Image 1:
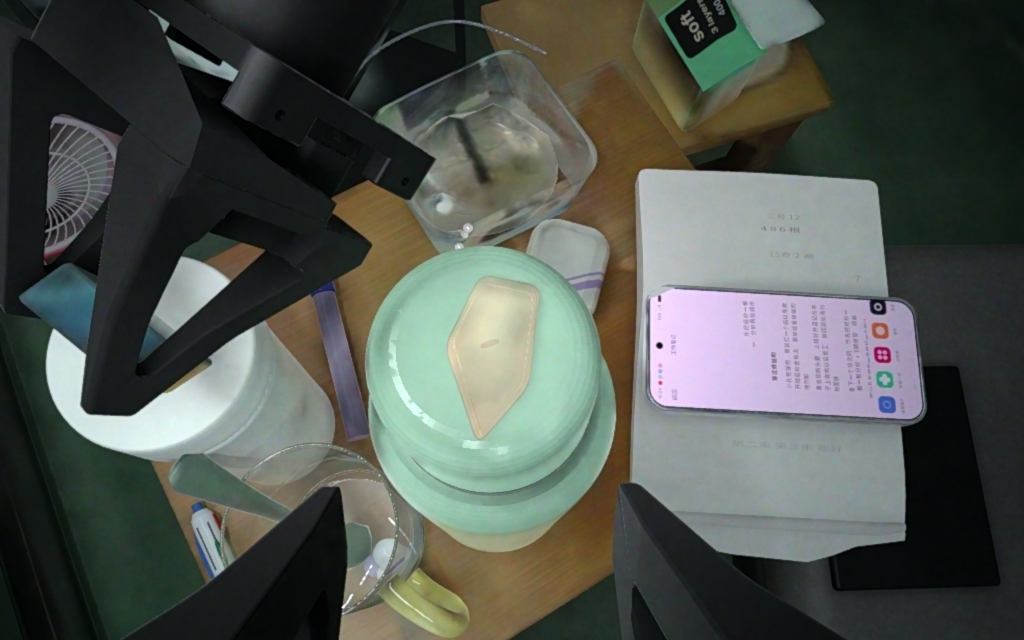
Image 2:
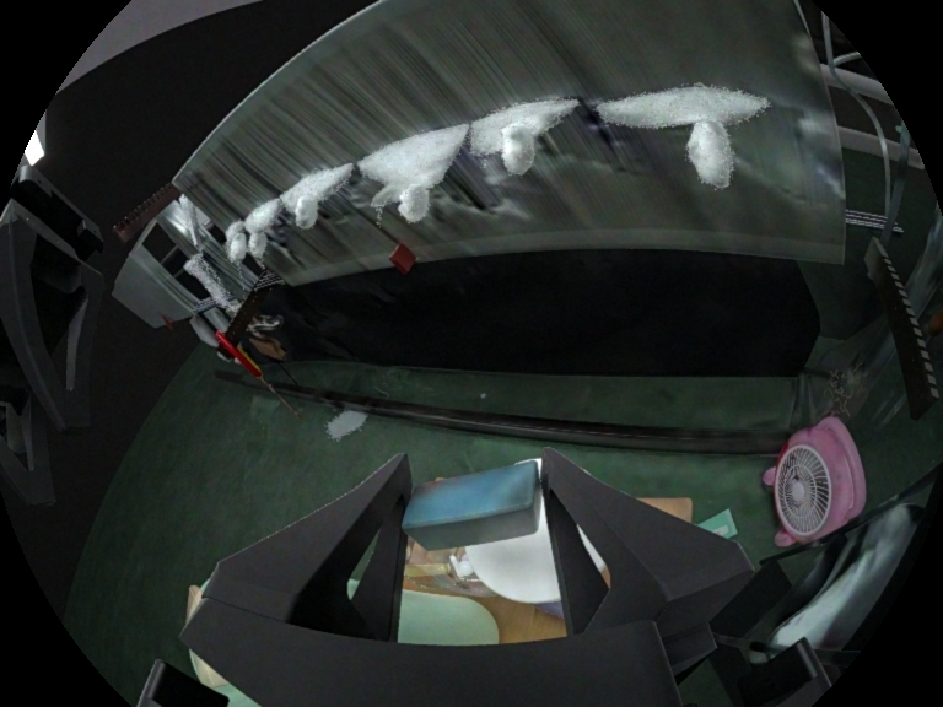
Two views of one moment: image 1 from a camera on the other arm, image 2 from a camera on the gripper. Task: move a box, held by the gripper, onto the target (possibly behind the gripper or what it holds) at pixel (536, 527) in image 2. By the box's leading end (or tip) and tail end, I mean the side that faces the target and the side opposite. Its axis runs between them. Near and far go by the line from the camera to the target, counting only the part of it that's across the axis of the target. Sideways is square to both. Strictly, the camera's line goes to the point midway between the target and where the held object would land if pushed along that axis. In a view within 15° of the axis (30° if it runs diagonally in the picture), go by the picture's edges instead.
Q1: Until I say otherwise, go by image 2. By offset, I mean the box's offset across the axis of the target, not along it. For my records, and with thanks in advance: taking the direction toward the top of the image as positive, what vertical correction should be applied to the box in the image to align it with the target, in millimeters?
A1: +4.1 mm

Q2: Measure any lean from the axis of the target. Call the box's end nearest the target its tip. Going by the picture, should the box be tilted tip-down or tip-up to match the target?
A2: tip-up

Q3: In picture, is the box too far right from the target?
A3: No

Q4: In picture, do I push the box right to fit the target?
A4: Yes

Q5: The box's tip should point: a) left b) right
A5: b
